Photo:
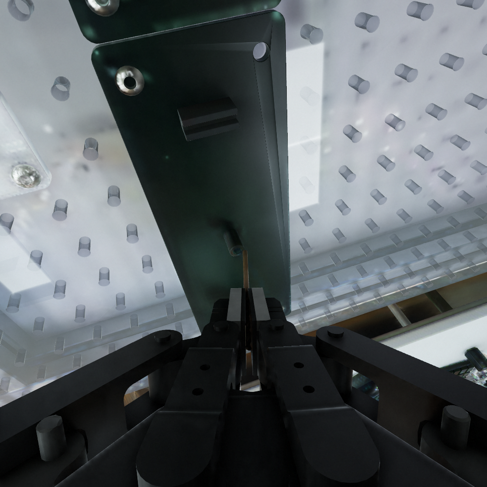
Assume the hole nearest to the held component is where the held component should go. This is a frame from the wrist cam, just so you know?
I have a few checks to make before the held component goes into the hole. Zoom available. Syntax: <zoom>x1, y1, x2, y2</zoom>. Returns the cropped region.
<zoom>200, 220, 300, 320</zoom>
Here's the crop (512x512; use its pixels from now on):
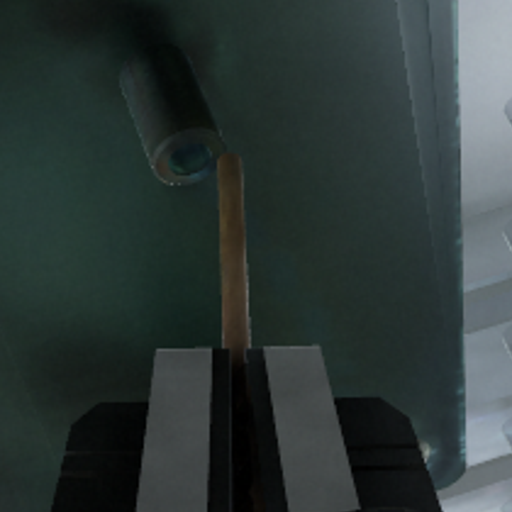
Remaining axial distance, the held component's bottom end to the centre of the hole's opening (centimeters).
0.07 cm
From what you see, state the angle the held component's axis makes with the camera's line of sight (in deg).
40°
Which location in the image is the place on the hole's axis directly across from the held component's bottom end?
(191, 164)
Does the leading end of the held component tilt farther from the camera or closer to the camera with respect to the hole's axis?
Farther
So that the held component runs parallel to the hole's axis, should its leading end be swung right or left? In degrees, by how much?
Left, 13°
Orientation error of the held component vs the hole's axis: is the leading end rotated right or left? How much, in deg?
Right, 13°
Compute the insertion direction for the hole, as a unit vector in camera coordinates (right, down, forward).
[-0.28, -0.66, 0.69]
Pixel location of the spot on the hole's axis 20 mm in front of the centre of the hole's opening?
(247, 302)
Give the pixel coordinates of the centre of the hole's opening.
(189, 159)
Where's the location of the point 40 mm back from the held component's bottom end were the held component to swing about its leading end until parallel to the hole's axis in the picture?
(362, 472)
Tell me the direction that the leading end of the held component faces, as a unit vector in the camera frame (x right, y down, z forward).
[-0.02, -0.62, 0.78]
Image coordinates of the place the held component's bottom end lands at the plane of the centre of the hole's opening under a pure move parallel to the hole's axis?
(227, 155)
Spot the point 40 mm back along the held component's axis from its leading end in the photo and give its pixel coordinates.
(240, 462)
